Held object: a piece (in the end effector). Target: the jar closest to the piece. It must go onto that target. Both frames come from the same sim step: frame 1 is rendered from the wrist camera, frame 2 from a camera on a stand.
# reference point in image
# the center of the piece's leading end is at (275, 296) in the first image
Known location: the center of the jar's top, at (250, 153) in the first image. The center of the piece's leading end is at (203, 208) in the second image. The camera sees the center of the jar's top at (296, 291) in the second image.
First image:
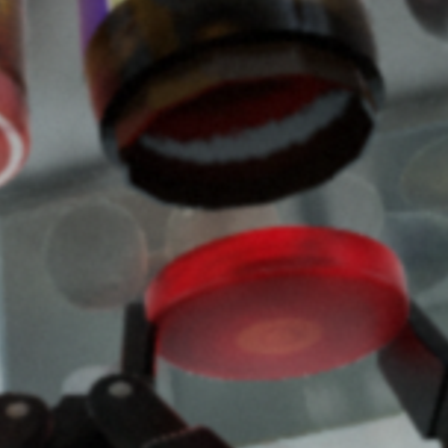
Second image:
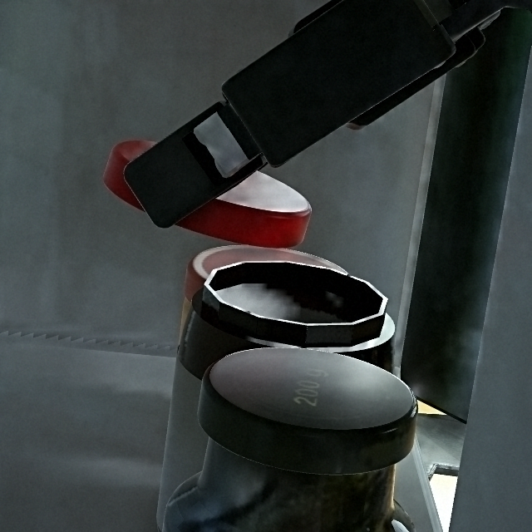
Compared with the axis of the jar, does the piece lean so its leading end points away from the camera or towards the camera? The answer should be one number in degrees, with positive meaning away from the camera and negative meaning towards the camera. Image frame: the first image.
11

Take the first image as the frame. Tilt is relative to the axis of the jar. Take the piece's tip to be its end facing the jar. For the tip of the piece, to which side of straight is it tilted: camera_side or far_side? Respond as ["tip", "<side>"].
["tip", "far_side"]

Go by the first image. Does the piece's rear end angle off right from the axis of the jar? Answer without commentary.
No

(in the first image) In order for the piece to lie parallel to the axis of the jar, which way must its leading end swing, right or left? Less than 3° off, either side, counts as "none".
Left

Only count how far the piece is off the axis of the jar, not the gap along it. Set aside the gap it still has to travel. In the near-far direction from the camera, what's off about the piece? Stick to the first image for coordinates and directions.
It's too far from the camera.

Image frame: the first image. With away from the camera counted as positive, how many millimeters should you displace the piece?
-31.7 mm
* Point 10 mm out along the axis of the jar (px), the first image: (259, 195)
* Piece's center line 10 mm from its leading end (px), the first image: (279, 333)
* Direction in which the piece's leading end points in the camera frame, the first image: [-0.01, -0.86, 0.51]
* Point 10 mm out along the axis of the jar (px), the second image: (300, 261)
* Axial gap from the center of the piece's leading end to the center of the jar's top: 23.0 mm
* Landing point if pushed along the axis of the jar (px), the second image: (194, 279)
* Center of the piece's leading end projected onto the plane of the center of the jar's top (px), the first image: (258, 211)

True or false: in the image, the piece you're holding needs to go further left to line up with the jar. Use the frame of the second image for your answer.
False

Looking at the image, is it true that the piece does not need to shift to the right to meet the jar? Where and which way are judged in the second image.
No
